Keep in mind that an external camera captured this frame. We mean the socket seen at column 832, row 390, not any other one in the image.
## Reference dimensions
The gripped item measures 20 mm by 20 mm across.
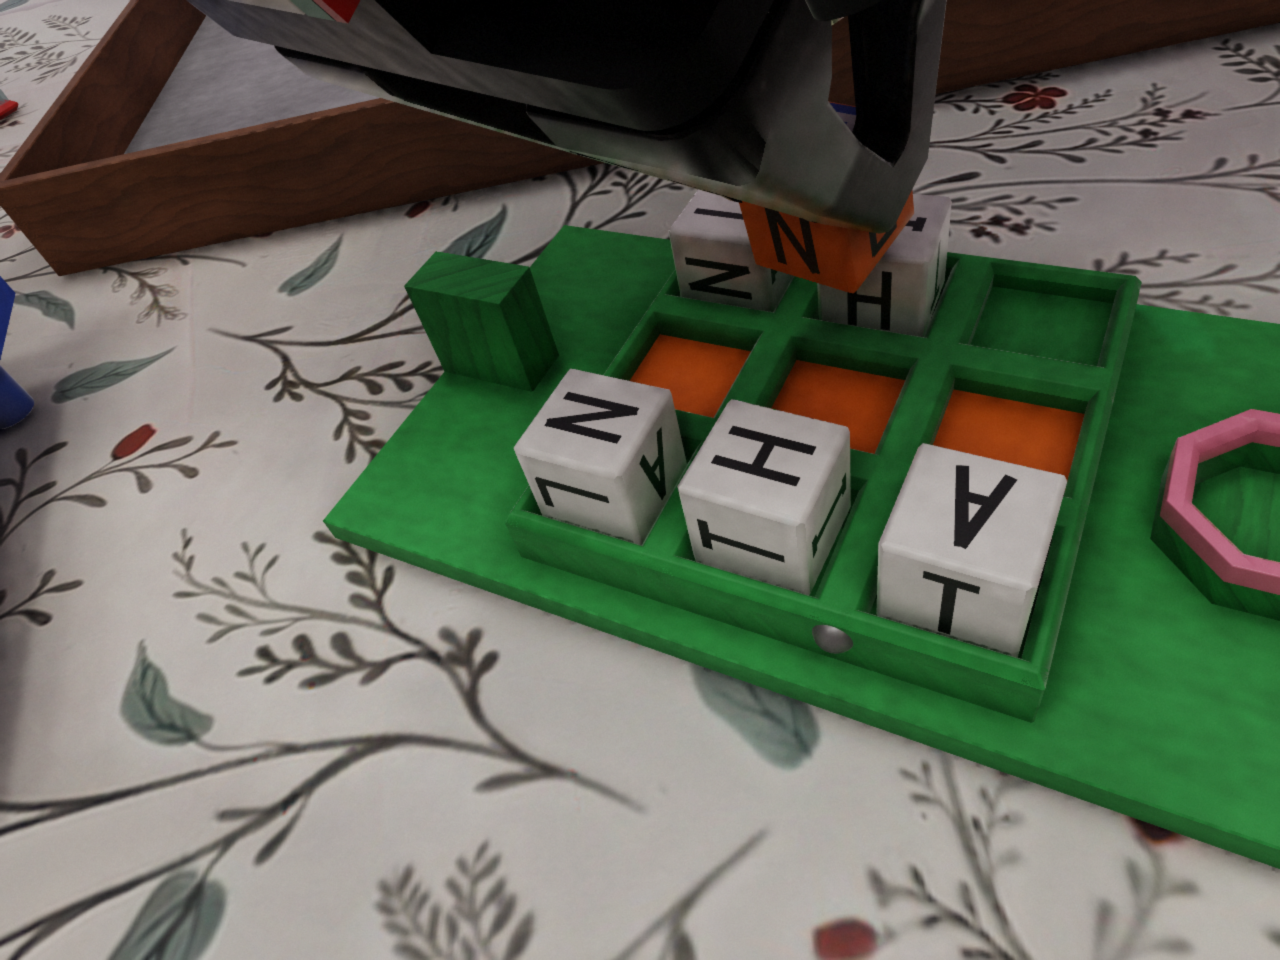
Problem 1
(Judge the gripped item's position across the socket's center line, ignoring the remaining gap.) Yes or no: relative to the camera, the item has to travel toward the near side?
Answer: Yes
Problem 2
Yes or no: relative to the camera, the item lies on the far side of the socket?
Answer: Yes
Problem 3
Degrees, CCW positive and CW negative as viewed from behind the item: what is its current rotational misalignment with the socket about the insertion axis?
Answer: -13°
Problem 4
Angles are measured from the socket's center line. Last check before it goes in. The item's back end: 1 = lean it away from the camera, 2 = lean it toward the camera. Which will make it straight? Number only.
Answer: 1
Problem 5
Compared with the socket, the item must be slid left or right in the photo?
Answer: Left
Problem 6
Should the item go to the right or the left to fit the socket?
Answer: It should go to the left.
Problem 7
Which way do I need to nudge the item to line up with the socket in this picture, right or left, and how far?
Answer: Left, 1 mm
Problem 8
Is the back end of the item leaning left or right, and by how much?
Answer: Left, 6°
